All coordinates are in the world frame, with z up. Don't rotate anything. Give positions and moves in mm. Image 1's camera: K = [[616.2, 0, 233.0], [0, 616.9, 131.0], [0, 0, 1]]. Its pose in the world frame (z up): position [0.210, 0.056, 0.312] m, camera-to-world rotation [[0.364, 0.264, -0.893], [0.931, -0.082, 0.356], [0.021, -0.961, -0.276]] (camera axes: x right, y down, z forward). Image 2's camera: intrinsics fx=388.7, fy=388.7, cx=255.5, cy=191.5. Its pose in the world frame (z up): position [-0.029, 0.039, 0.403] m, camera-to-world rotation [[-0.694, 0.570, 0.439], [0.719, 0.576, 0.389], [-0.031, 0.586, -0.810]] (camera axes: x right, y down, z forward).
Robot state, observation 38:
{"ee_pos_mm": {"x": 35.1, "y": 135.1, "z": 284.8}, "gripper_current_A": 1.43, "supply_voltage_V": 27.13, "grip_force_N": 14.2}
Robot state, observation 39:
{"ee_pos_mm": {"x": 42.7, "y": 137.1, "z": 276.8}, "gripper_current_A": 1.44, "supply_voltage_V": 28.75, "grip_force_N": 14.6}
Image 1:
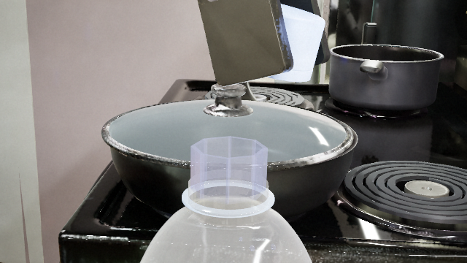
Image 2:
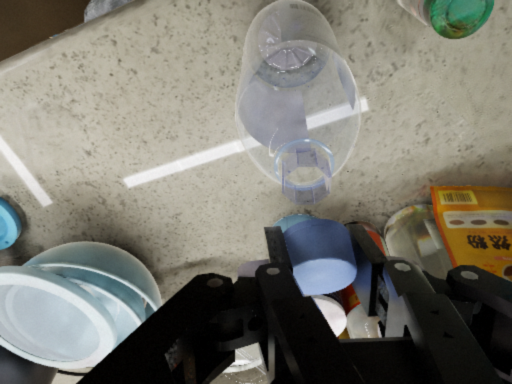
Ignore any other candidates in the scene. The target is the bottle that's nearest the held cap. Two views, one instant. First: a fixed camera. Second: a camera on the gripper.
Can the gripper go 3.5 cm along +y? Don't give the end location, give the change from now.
{"x": 0.0, "y": 35.0, "z": 0.0}
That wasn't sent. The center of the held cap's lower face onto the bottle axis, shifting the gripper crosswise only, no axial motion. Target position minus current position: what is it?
{"x": -5.6, "y": -8.4, "z": 0.0}
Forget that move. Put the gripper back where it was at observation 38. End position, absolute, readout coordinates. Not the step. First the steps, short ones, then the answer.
Now at {"x": 42.7, "y": 137.1, "z": 276.8}
Move by {"x": -7.6, "y": -2.0, "z": 8.0}
x: 42.7 - 7.6 = 35.1
y: 137.1 - 2.0 = 135.1
z: 276.8 + 8.0 = 284.8
=> {"x": 35.1, "y": 135.1, "z": 284.8}
